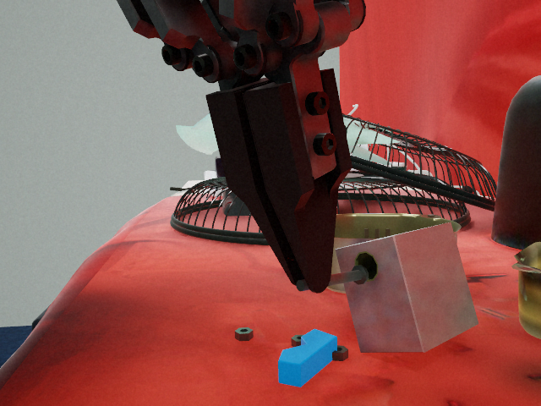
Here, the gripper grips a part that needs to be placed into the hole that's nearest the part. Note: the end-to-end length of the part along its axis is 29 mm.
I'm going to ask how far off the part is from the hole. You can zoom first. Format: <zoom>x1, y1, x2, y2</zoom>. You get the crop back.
<zoom>310, 240, 410, 340</zoom>
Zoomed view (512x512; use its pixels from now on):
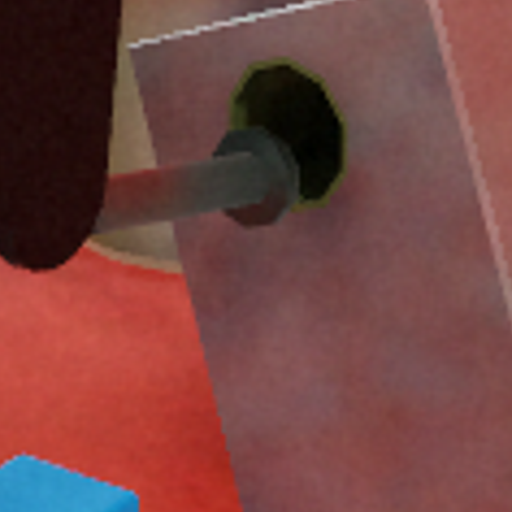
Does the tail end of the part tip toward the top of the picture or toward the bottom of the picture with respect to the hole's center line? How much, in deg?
Up, 4°
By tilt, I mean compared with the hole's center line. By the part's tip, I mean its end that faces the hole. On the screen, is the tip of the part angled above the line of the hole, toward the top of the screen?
No
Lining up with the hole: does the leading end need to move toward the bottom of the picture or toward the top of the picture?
Up
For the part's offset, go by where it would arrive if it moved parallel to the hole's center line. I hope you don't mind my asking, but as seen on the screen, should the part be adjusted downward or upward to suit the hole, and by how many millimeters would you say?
Upward, 2.1 mm
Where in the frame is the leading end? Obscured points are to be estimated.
(273, 173)
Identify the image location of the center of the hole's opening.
(286, 134)
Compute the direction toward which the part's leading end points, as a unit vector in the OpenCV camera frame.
[0.75, -0.02, 0.66]
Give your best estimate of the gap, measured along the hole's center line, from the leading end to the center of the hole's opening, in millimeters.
1.7 mm
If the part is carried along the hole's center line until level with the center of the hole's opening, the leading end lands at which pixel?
(290, 168)
